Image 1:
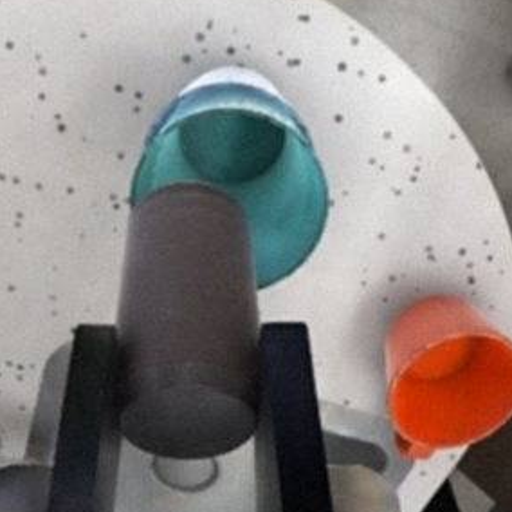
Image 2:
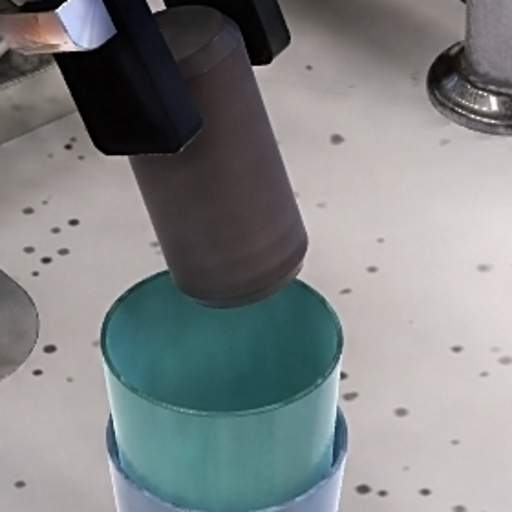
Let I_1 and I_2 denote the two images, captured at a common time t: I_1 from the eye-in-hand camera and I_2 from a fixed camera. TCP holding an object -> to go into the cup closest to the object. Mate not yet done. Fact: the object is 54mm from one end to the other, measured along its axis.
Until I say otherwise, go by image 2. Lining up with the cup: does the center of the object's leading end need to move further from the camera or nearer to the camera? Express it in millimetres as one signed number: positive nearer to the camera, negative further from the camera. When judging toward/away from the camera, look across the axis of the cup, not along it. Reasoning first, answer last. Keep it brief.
Image 2: leading end at [245, 274], cup at [222, 337]
Image 1: leading end at [188, 221], cup at [229, 205]
Let g be the gap along the axis, d the offset away from image 2's camera, and s the offset to the right in image 2
s ≈ 4.6 mm
In image 2 it looks 12.3 mm out along the axis: 0.78 g + 0.63 d = 12.3
In image 1 it looks -9.1 mm across the axis (right is positive): -0.82 d - 0.57 s = -9.1
Solving: g = 9.4 mm, d = 7.9 mm
=> 7.9
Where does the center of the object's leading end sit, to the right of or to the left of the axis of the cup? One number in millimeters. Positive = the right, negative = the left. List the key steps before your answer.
Leading end at [245, 274], cup at [222, 337]
Gap along the axis ≈ 9.5 mm
Pushed straight in, it lands at [245, 312]
Its miss has a component of 23.5 px to the right
Scale that way ≈ 5.08 px/mm
Offset = 23.5 / 5.08 = 4.6 mm
=> 4.6
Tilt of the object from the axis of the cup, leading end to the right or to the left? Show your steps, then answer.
Leading end at [245, 274]
30 mm back along its center line: [200, 144]
If it were straight, that would be at [245, 148]
The difference has a component of 44.7 px to the left
At about 5.27 px/mm, that's 44.7 / 5.27 = 8.5 mm
Its back end leans asin(8.5 / 30) = 16° that way, so its leading end points to the right
=> right
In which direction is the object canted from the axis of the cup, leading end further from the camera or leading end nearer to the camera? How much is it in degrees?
nearer, 6°
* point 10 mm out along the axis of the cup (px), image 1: [228, 221]
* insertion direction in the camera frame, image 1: [0.06, -0.40, 0.91]
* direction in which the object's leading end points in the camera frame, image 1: [-0.01, -0.66, 0.75]
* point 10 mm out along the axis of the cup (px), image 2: [221, 297]
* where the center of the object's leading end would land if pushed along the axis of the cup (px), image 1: [191, 206]
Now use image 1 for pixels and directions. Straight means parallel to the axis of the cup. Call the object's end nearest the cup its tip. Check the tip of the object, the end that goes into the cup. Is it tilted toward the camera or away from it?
Toward the camera
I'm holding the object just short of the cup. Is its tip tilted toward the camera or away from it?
Toward the camera.
